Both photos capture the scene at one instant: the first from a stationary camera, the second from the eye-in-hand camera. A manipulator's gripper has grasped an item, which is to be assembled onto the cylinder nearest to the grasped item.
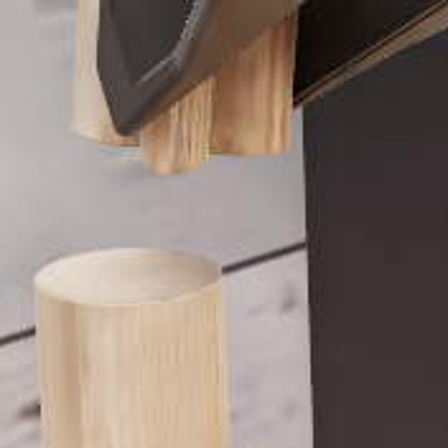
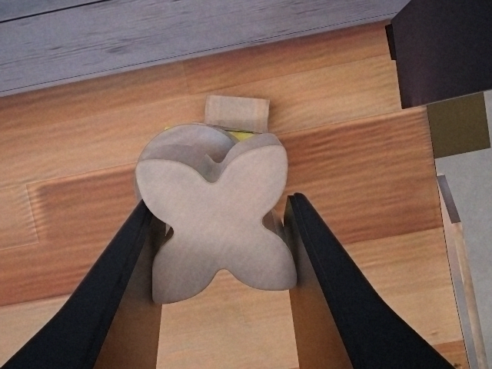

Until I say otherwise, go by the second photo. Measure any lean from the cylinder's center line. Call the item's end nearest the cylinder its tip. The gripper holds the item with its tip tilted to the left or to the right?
The tip is tilted to the left.
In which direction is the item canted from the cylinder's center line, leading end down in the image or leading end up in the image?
up
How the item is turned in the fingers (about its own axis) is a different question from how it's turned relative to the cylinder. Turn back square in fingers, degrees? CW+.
+5°
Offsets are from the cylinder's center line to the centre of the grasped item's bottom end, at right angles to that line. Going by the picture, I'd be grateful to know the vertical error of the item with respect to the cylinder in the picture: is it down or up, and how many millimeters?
Down, 2 mm
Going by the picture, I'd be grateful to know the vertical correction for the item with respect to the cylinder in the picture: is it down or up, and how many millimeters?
Up, 2 mm
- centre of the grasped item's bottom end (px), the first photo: (180, 142)
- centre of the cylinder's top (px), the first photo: (127, 275)
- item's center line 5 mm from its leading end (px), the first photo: (182, 110)
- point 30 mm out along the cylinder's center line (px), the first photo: (119, 81)
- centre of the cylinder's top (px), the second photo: (191, 182)
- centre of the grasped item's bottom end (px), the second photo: (222, 197)
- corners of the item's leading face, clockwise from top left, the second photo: (154, 145), (276, 131), (288, 247), (171, 260)
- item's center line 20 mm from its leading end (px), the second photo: (218, 220)
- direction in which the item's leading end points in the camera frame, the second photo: [-0.01, -0.17, 0.99]
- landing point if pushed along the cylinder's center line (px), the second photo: (229, 189)
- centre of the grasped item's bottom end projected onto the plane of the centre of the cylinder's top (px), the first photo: (185, 265)
